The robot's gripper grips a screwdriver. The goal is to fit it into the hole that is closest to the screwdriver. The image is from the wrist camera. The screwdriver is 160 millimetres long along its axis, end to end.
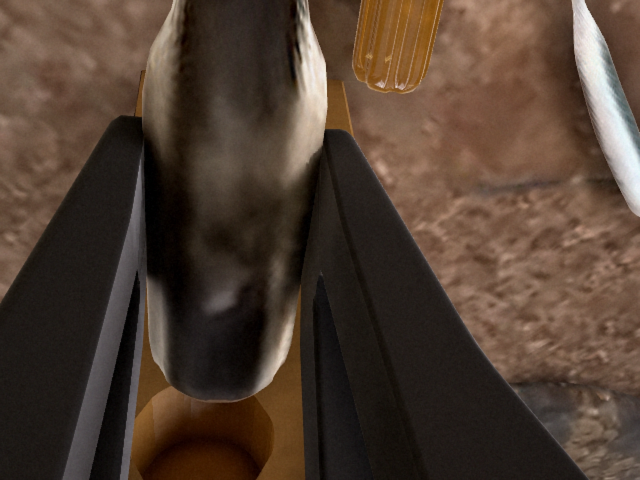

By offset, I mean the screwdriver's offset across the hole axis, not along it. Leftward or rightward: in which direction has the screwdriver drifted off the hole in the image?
Rightward

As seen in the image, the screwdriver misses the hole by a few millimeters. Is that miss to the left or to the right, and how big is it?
To the right, 2.2 mm
